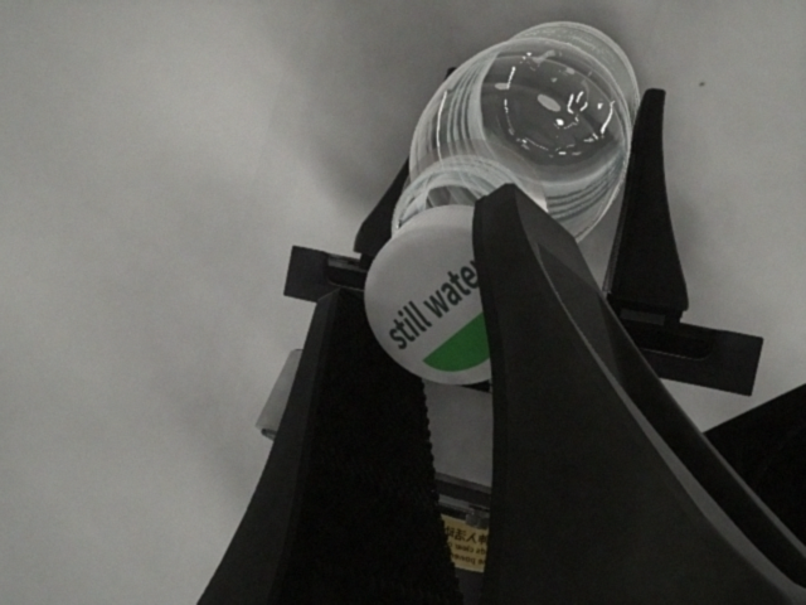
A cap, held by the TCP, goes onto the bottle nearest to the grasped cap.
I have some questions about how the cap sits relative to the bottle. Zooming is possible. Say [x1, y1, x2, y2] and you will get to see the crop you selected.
[320, 130, 630, 440]
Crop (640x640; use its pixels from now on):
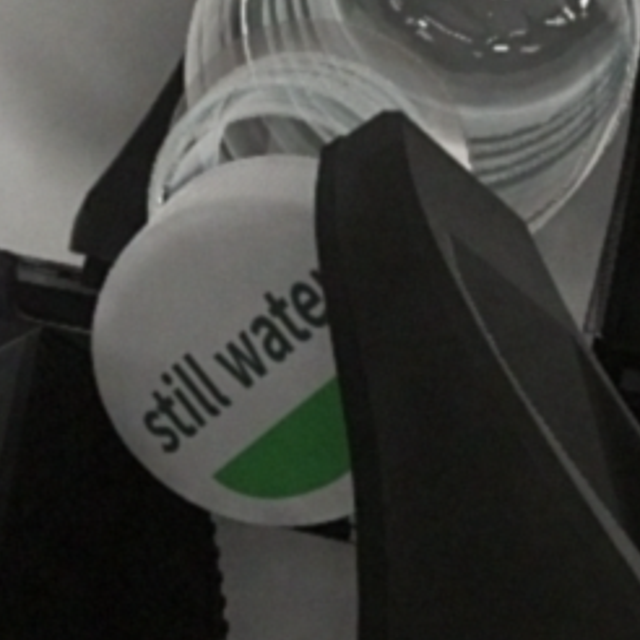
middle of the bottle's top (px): (272,232)
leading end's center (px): (291,319)
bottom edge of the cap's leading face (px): (286,467)
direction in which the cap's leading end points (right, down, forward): [0.31, -0.41, 0.86]
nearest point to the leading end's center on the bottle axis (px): (261,248)
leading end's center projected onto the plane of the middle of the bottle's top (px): (301,301)
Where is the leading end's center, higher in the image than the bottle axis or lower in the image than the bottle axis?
lower
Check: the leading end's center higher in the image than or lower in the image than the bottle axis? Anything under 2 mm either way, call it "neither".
lower
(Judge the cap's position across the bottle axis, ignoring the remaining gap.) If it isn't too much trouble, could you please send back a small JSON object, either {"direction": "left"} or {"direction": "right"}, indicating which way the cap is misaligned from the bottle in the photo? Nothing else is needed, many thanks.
{"direction": "right"}
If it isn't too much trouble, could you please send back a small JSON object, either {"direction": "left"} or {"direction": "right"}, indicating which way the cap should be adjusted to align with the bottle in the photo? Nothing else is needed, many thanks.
{"direction": "left"}
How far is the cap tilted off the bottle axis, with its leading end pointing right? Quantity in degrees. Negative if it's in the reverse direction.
0
